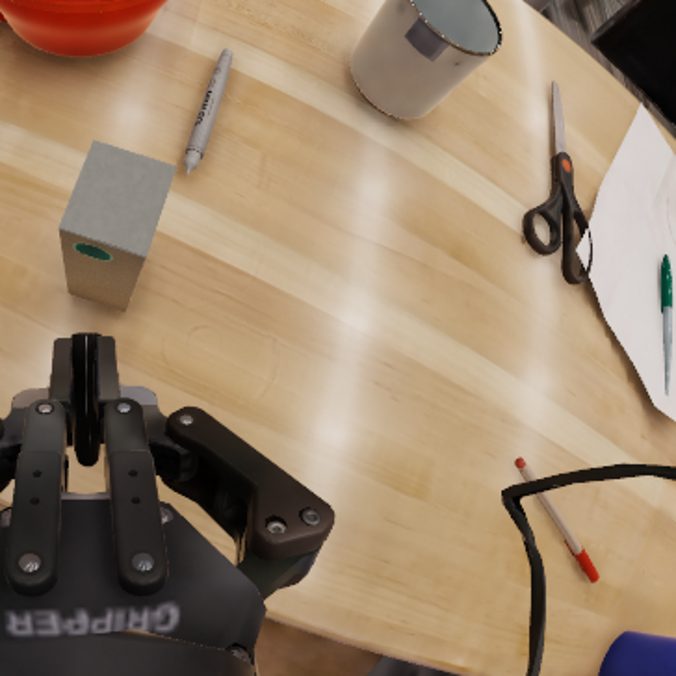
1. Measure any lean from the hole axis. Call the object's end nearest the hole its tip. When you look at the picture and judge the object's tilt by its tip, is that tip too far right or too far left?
The tip is too far left.

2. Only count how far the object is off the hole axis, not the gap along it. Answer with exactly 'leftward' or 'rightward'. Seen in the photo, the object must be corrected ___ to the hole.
leftward

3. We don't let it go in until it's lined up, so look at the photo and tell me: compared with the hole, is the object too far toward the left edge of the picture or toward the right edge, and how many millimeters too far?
Toward the right edge, 8 mm

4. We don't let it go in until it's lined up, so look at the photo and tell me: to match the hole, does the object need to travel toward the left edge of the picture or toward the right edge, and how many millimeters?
Toward the left edge, 8 mm
